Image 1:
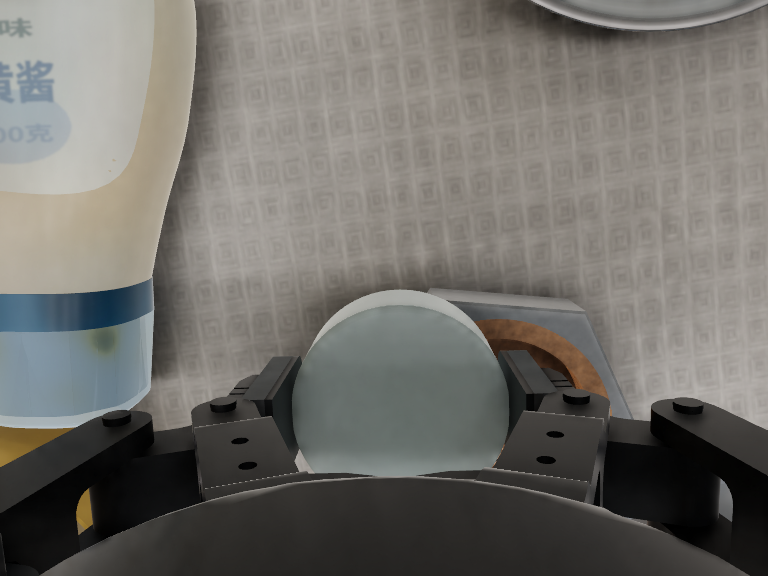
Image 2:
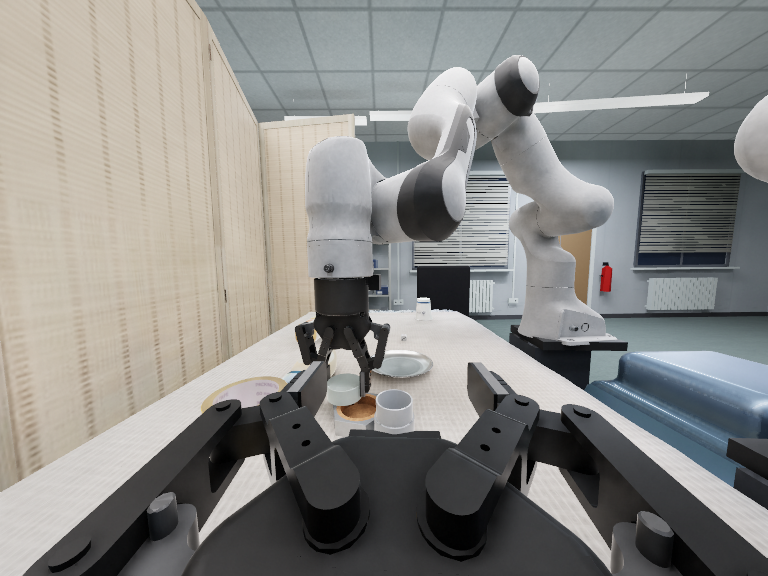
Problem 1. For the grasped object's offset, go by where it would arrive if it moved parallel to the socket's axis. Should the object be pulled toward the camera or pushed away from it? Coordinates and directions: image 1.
pushed
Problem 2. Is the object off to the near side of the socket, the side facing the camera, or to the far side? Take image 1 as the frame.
near
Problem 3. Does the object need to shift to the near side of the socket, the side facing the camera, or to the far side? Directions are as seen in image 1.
far
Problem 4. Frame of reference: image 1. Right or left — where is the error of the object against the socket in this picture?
Left
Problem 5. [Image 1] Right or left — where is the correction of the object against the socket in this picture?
Right
